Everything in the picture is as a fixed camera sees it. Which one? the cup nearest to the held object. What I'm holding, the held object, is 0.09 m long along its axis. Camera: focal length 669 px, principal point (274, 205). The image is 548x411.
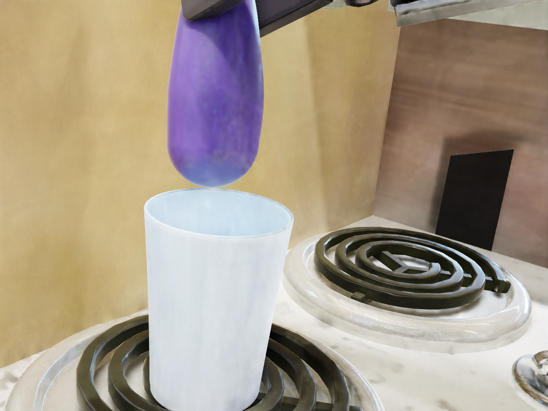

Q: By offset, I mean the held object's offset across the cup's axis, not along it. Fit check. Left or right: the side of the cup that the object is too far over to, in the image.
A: Left
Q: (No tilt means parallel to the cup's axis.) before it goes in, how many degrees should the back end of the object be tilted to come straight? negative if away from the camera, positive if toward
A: +11°
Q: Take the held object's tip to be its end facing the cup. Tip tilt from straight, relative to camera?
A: 11° toward the camera.
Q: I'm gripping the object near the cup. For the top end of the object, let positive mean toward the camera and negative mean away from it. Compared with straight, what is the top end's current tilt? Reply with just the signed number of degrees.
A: -11
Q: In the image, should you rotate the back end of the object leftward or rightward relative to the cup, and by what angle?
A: Rightward, 3°
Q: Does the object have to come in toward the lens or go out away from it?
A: in
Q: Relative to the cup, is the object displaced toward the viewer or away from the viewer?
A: Away from the viewer
